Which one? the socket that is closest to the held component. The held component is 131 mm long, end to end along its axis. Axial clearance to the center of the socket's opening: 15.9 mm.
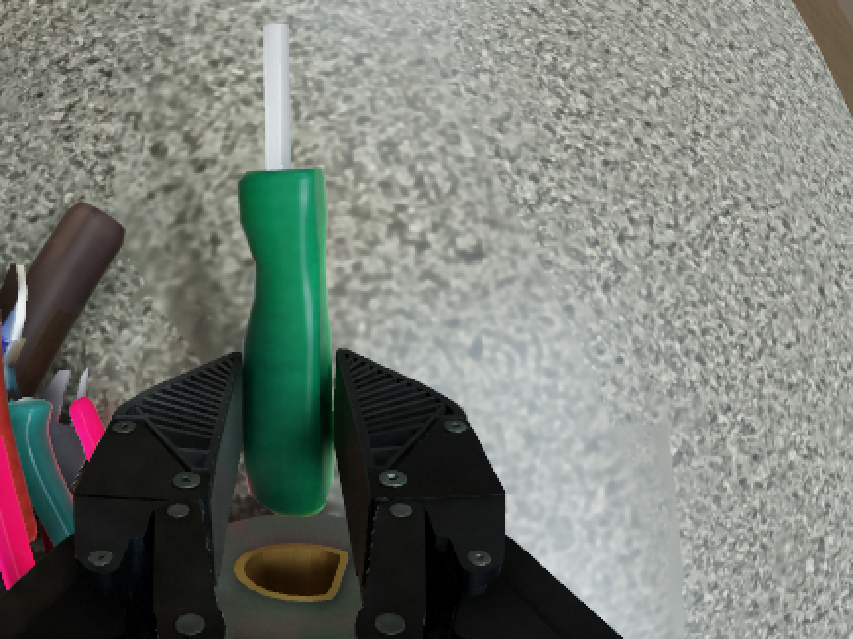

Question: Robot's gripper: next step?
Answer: Swing the held component's back end 5.5 degrees away from the viewer, pivoting on its leading end. Shift the held component 9 mm toward the viewer. Then guide it straight in.
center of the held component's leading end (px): (294, 507)
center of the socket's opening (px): (295, 569)
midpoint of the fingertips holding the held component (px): (288, 394)
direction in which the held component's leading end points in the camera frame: [0.03, 0.97, 0.24]
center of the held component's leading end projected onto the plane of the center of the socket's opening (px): (295, 554)
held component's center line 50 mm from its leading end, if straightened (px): (292, 338)
